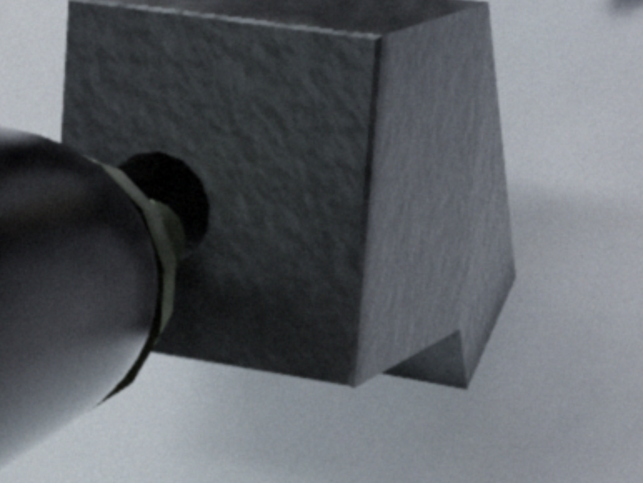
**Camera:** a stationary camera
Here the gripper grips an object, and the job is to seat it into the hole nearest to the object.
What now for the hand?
Shift the object 3 mm toward the top of the picture and 1 mm to the near side. Then push it straight in.
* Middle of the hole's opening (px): (156, 208)
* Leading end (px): (150, 237)
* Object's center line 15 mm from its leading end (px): (86, 264)
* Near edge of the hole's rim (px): (205, 189)
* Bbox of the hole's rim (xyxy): [105, 151, 208, 265]
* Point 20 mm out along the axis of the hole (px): (73, 240)
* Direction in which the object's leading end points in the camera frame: [0.45, -0.23, 0.87]
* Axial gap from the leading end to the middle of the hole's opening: 1 mm
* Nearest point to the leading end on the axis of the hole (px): (150, 211)
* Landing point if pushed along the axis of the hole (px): (156, 235)
